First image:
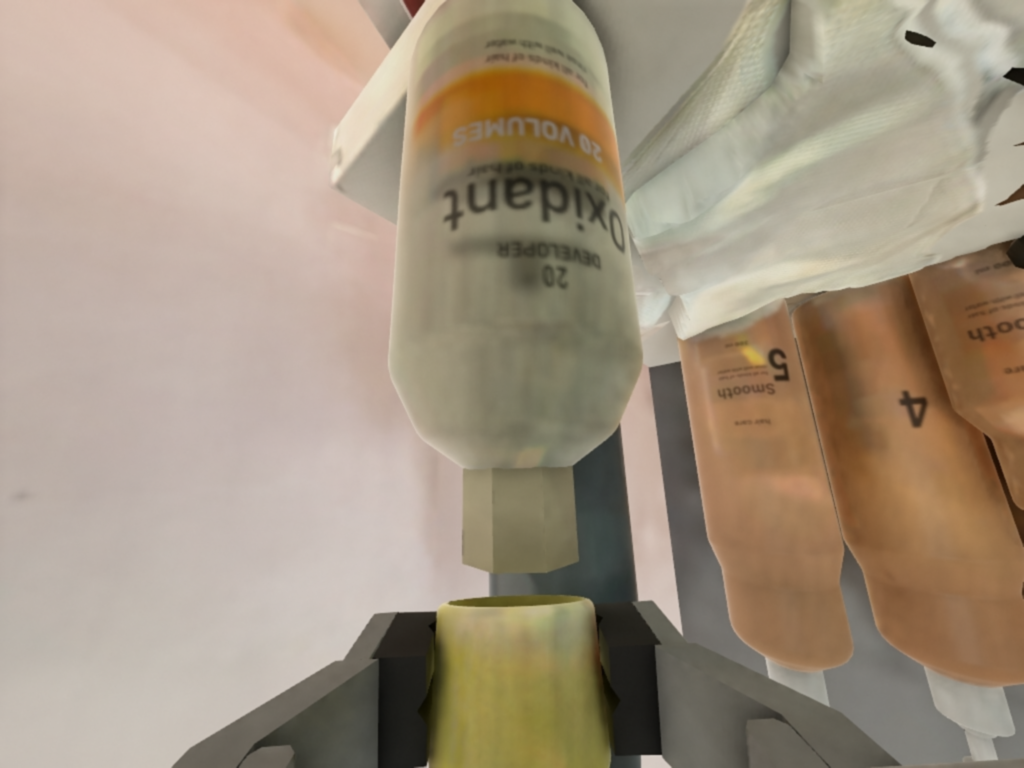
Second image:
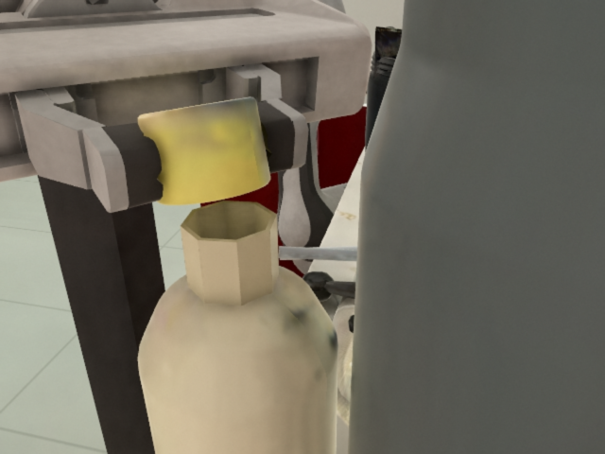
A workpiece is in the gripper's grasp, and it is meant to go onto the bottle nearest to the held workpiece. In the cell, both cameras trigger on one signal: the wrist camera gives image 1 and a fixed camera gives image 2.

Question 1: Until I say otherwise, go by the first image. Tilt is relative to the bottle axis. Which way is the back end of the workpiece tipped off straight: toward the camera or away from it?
The back end is tipped toward the camera.
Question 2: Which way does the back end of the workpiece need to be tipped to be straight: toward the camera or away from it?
The back end needs to be tipped away from the camera.
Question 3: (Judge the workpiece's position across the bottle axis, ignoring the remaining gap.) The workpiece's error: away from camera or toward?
Toward the camera.
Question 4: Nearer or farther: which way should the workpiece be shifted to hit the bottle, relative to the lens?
Farther
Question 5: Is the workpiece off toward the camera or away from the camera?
toward the camera
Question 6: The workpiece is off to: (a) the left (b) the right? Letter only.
a
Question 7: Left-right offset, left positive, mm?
1.5 mm
